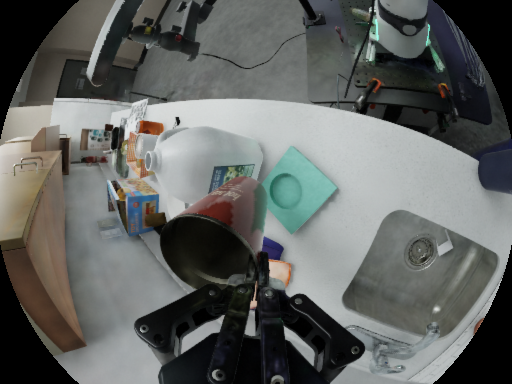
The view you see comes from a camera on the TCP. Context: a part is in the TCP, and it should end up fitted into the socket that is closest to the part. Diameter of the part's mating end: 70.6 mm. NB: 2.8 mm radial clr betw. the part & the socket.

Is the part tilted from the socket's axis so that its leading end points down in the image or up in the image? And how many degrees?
19 degrees up
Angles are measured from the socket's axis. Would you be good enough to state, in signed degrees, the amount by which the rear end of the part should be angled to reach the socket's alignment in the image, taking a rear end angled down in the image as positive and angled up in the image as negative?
-19°
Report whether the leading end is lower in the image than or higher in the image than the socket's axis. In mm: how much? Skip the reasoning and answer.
1 mm higher
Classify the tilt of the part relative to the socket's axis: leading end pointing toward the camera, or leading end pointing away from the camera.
away
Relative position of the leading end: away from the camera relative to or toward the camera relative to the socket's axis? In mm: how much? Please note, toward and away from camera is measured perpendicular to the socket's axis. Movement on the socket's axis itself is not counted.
Can't tell exactly from this view: somewhere between 5 mm toward and 5 mm away. A closer look or another angle would help.
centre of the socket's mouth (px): [285, 191]
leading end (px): [244, 198]
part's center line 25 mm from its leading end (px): [240, 205]
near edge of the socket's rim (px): [301, 187]
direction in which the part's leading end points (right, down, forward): [0.18, -0.34, 0.92]
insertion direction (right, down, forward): [0.56, -0.09, 0.82]
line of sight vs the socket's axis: 26 degrees
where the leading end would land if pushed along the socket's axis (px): [285, 190]
